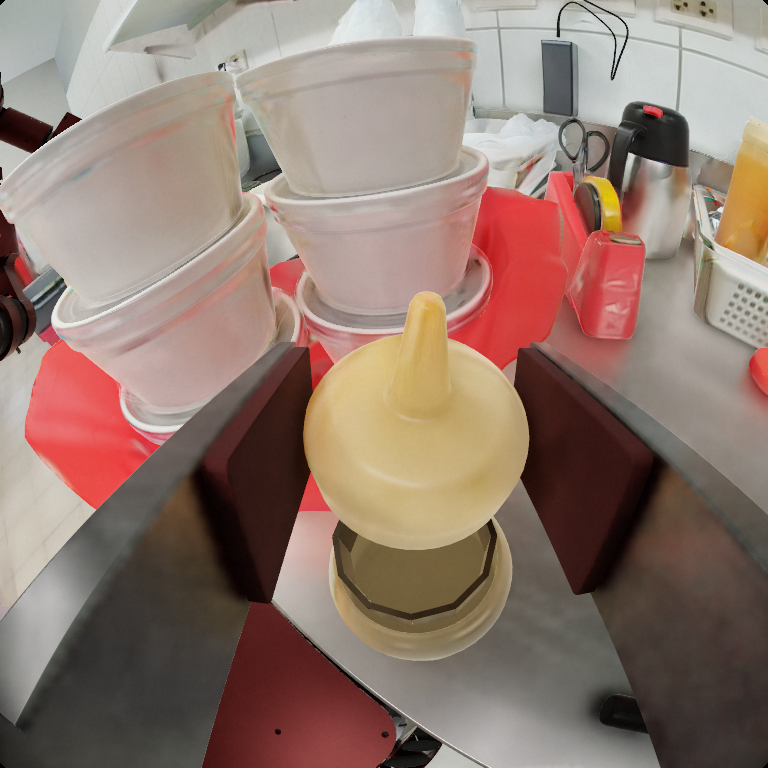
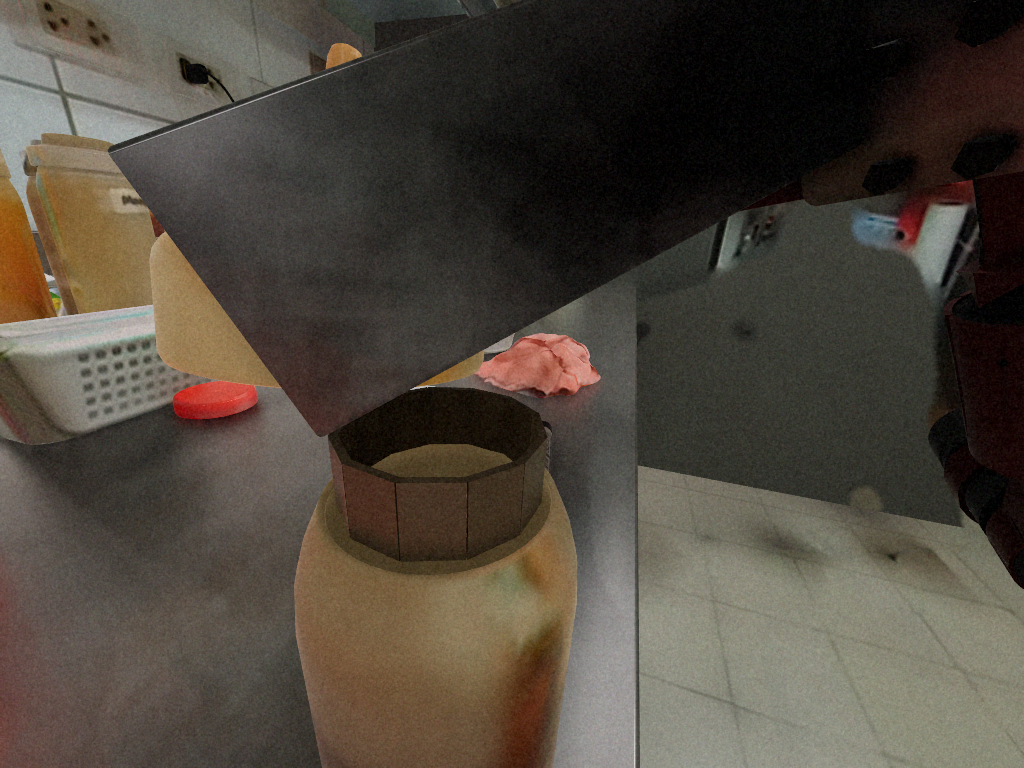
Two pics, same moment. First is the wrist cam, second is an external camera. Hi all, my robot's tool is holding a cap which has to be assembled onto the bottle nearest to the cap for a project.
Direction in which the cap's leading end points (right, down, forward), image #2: [-0.10, 0.97, 0.21]
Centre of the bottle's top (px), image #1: (413, 538)
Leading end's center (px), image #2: (344, 358)
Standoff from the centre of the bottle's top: 12 mm
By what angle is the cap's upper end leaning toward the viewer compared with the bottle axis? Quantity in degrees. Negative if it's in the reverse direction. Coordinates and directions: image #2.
-7
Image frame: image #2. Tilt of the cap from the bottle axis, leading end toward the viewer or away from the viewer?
Toward
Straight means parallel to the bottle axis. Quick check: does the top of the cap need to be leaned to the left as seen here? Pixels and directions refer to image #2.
Yes.
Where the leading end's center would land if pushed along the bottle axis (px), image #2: (351, 430)
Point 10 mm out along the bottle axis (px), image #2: (442, 368)
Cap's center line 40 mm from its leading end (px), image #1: (427, 304)
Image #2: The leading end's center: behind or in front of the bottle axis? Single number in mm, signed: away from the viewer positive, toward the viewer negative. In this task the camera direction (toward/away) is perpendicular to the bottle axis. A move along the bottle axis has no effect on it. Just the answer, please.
0
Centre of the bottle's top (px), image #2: (442, 423)
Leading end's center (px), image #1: (414, 452)
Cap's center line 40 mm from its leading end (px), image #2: (346, 58)
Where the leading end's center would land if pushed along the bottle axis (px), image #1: (418, 479)
